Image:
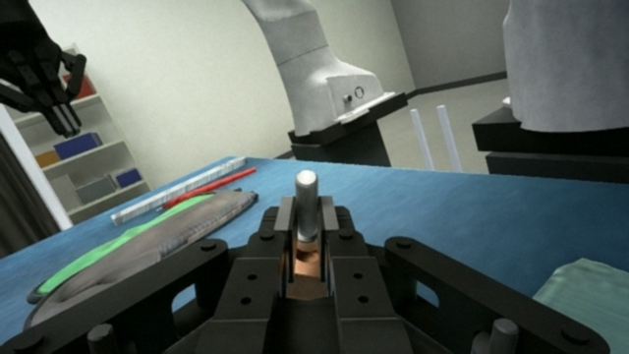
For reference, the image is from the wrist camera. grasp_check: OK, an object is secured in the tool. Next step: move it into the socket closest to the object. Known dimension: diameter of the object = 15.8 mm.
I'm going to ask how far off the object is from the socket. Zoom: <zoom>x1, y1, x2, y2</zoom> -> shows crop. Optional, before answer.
<zoom>210, 140, 390, 320</zoom>
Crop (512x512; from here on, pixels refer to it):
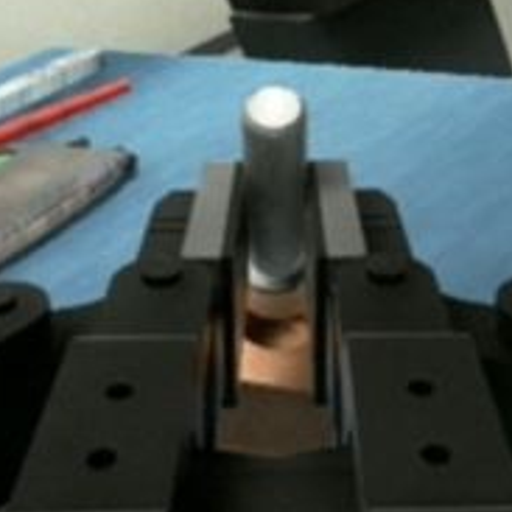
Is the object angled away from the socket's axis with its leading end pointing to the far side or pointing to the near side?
far side
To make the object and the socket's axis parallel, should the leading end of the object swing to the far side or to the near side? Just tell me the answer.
near side
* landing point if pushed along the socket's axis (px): x=277, y=305
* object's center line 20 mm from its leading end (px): x=276, y=221
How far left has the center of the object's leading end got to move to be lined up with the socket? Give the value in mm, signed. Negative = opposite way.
-0.1
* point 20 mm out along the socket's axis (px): x=277, y=236
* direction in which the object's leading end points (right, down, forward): [0.00, 0.65, 0.76]
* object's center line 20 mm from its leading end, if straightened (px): x=276, y=202
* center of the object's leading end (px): x=277, y=283
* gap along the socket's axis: 6.1 mm
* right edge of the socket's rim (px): x=324, y=312
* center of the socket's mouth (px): x=278, y=313
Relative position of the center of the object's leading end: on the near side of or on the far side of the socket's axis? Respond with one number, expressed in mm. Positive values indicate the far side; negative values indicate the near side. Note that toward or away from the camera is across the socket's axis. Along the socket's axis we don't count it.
1.9
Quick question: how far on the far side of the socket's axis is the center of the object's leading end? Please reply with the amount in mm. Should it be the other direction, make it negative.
1.9
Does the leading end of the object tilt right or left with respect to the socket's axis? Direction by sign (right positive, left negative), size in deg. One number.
0
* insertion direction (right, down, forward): [-0.01, 0.80, 0.61]
